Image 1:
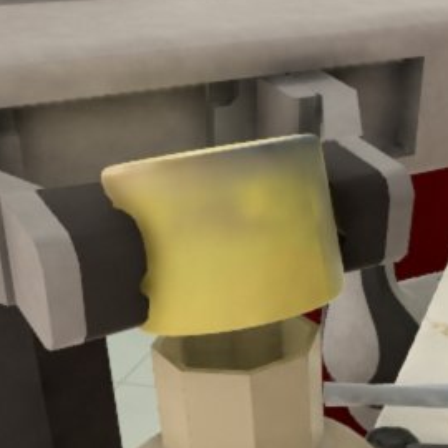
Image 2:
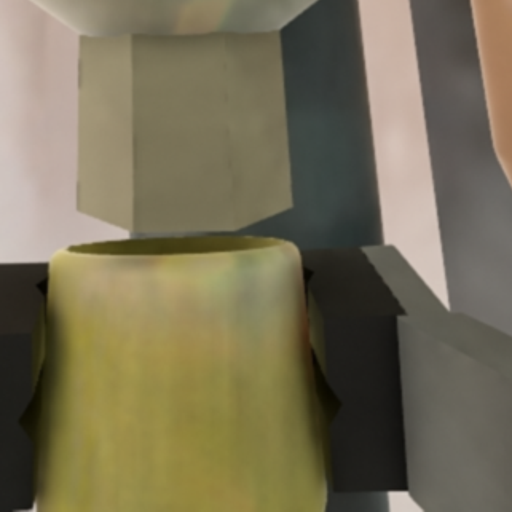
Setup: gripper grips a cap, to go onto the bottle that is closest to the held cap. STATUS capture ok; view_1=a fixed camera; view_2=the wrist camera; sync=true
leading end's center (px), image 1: (241, 308)
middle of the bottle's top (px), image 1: (237, 335)
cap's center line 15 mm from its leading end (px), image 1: (223, 214)
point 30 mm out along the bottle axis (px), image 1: (223, 160)
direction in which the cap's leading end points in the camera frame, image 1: [0.15, 0.96, 0.25]
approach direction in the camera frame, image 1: [0.01, 0.89, 0.46]
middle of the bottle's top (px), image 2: (184, 195)
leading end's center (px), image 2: (174, 244)
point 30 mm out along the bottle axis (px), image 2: (193, 473)
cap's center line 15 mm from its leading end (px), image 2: (178, 386)
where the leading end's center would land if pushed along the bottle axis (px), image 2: (173, 184)
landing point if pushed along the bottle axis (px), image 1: (244, 350)
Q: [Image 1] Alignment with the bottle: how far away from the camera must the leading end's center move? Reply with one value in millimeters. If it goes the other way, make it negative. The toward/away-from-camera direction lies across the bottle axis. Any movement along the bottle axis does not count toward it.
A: +5.5
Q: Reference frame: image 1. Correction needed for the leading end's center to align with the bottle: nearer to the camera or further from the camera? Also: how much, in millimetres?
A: 5.5 mm further
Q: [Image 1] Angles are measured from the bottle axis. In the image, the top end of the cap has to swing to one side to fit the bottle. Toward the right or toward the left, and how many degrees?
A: Toward the right, 7°
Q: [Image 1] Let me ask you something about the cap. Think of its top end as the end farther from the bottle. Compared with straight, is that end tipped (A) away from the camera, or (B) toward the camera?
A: A
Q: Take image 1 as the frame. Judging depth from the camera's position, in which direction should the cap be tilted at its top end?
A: Toward the camera's position
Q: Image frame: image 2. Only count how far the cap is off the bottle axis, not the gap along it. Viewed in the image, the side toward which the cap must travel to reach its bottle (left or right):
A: Right
